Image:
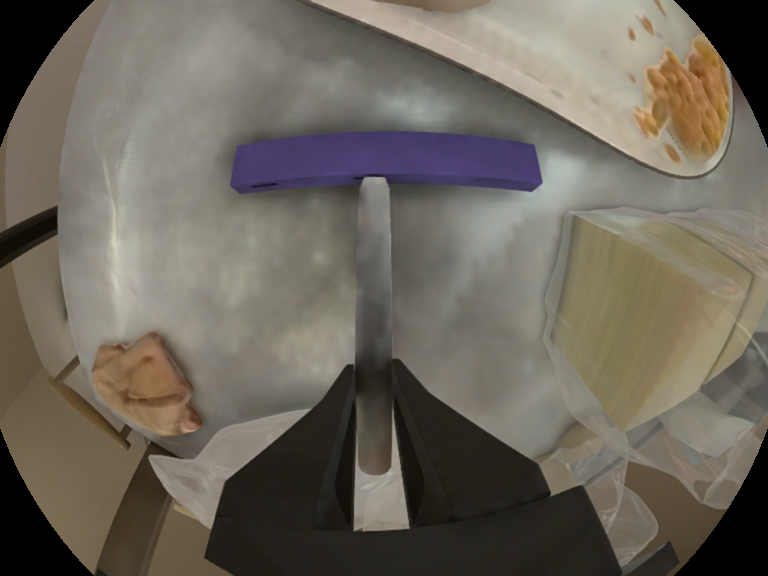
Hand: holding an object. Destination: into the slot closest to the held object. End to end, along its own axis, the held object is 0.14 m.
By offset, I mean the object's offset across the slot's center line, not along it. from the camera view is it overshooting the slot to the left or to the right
to the right

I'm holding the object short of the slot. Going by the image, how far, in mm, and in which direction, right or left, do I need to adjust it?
2.1 mm, left

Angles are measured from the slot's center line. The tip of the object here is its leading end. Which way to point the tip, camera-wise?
Away from the camera.

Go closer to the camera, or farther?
Farther.
